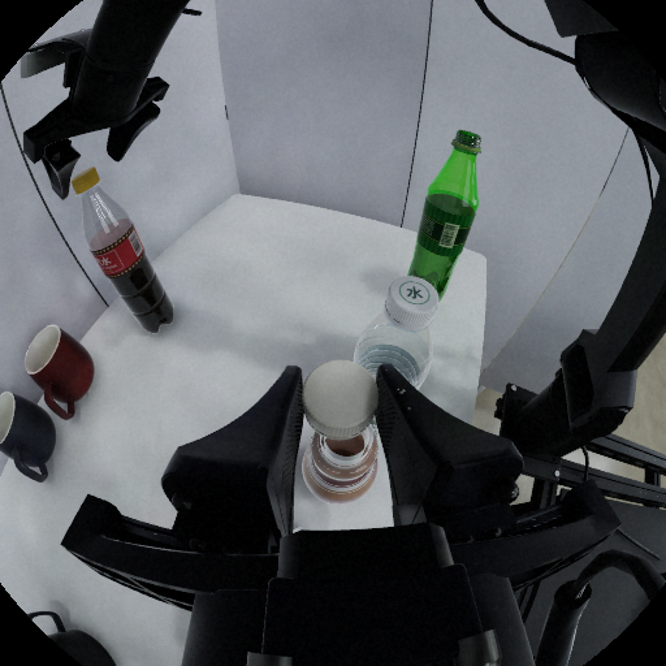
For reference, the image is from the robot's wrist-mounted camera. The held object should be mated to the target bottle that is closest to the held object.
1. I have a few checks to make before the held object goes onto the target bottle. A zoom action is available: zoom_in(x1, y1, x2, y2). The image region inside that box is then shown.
zoom_in(250, 340, 410, 500)
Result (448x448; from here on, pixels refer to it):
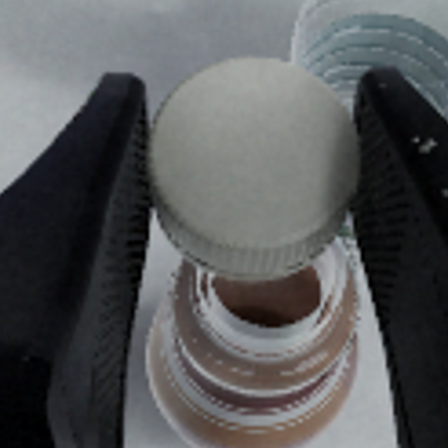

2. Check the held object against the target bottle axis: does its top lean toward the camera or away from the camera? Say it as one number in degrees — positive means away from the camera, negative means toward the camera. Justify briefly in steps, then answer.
Bottom at [250, 186]
10 mm back along its center line: [252, 162]
If it were straight, that would be at [253, 162]
The difference has a component of 0.3 px toward the camera
At about 6.14 px/mm, that's 0.3 / 6.14 = 0.0 mm
Its top leans asin(0.0 / 10) = 0° that way
So: 0

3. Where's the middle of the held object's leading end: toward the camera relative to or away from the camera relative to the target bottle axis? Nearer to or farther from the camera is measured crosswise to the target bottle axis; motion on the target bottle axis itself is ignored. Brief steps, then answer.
Bottom at [250, 186], target bottle at [272, 266]
Gap along the axis ≈ 10.8 mm
Pushed straight on, it lands at [248, 209]
Its miss has a component of 53.4 px away from the camera
Scale that way ≈ 5.54 px/mm
Offset = 53.4 / 5.54 = 9.6 mm
So: away

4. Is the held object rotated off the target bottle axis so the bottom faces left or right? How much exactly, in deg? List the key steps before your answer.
Bottom at [250, 186]
10 mm back along its center line: [252, 162]
If it were straight, that would be at [253, 162]
The difference has a component of 0.4 px left
At about 6.74 px/mm, that's 0.4 / 6.74 = 0.1 mm
Its top leans asin(0.1 / 10) = 1° that way, so its bottom points right
So: 1° right

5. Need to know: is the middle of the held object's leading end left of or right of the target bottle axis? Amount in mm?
5.3 mm left

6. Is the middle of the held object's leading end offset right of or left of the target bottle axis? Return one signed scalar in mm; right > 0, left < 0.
-5.3

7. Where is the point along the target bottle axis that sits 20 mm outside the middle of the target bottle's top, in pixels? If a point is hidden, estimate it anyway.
[280, 228]

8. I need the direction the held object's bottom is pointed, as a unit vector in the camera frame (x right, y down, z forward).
[-0.01, 0.59, 0.81]
